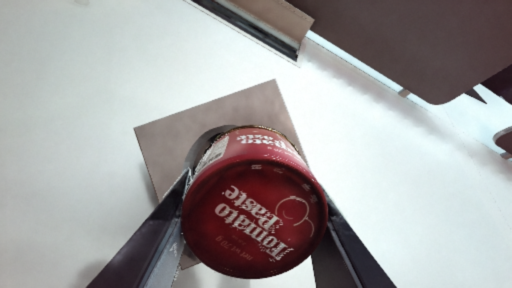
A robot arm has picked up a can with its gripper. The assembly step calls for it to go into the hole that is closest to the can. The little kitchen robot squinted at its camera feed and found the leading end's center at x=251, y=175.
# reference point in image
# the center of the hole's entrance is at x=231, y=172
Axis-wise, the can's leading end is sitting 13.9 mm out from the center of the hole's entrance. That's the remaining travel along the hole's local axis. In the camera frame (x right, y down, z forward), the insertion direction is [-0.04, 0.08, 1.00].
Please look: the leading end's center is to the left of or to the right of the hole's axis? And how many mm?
Right, 11.5 mm
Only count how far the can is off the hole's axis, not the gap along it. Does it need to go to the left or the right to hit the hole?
left
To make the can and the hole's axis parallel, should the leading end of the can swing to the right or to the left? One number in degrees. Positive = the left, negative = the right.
-1
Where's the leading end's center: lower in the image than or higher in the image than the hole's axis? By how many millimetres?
Lower, 0.5 mm
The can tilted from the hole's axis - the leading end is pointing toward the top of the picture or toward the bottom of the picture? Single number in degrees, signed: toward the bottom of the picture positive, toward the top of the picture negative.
-22
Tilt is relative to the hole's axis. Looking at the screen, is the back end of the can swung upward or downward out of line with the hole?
downward
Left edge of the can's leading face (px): x=199, y=175
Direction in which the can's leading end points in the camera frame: [-0.05, -0.30, 0.95]
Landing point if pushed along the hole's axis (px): x=251, y=173
